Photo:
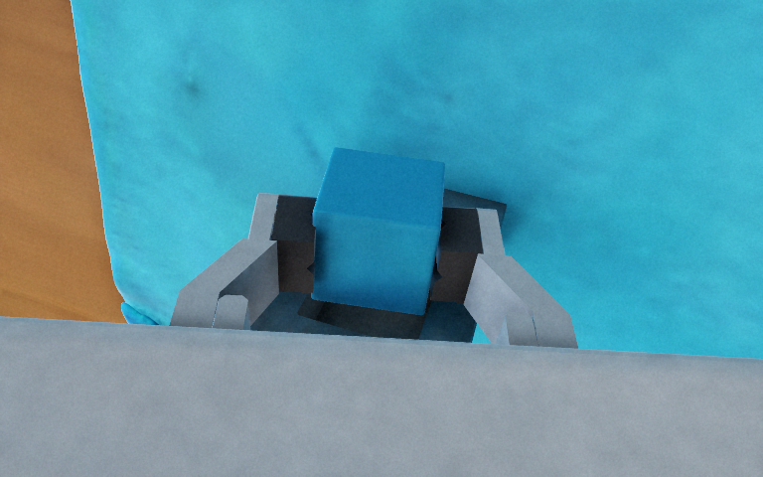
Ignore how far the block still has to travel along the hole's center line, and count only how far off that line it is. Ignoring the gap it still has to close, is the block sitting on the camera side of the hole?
No
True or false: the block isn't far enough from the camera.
False
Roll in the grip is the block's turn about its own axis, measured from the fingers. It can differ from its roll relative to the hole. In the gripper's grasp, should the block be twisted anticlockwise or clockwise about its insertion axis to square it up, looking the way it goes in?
Anticlockwise
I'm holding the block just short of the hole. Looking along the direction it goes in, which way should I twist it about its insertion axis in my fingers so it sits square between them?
Counterclockwise
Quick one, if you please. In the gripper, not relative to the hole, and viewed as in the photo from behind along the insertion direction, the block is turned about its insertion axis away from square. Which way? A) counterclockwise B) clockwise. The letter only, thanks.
B
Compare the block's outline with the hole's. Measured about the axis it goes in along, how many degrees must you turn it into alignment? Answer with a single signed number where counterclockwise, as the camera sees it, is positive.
-10.2 degrees
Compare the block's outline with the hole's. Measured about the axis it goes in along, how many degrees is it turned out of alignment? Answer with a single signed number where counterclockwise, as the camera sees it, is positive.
+10.2 degrees
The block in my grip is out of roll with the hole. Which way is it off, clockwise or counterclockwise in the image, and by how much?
Counterclockwise, by 10.2°.
